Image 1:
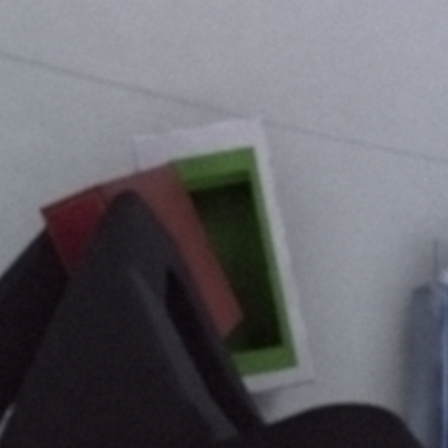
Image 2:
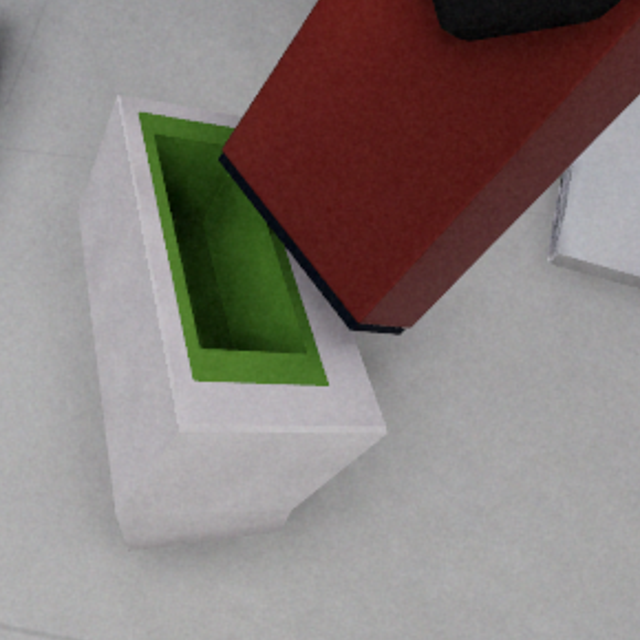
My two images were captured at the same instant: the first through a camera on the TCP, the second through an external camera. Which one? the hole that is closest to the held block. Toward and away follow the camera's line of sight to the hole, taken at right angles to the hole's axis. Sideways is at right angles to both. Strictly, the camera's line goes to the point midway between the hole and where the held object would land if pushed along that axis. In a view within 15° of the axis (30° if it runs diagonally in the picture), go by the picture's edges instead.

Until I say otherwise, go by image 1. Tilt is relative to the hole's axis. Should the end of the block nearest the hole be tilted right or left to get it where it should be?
left
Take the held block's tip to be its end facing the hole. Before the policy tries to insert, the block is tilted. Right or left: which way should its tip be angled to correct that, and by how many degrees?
Left, 11 degrees
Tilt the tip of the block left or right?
Left
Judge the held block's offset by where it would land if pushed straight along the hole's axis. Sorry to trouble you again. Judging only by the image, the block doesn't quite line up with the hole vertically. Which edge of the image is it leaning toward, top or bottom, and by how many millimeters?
Top, 2.5 mm
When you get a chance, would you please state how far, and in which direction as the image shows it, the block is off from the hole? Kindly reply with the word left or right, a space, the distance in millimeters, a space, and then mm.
left 8.5 mm
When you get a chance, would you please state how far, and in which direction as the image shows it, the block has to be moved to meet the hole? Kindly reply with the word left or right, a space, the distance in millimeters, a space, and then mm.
right 8.5 mm
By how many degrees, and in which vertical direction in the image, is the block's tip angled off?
14° up
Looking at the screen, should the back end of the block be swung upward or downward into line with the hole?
upward
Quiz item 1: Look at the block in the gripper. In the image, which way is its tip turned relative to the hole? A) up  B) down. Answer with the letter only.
A
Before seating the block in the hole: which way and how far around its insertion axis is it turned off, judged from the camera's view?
counterclockwise 12°
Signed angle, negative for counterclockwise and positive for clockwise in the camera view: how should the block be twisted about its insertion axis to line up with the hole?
12°
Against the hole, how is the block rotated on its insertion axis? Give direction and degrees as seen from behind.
Anticlockwise 12°
